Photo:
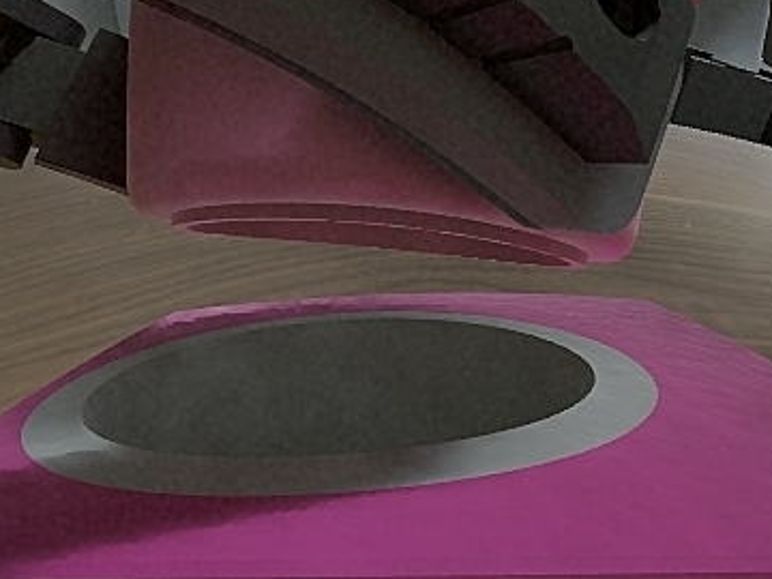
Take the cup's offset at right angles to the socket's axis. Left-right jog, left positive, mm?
6.3 mm

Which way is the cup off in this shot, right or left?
It's off to the right.

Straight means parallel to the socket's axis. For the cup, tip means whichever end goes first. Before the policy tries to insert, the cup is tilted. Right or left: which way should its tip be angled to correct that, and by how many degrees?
Right, 9 degrees

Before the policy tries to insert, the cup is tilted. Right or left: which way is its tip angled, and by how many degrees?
Left, 9 degrees

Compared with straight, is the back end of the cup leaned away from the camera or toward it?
Away from the camera

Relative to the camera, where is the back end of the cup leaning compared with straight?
Away from the camera

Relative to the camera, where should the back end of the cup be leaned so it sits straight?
Toward the camera
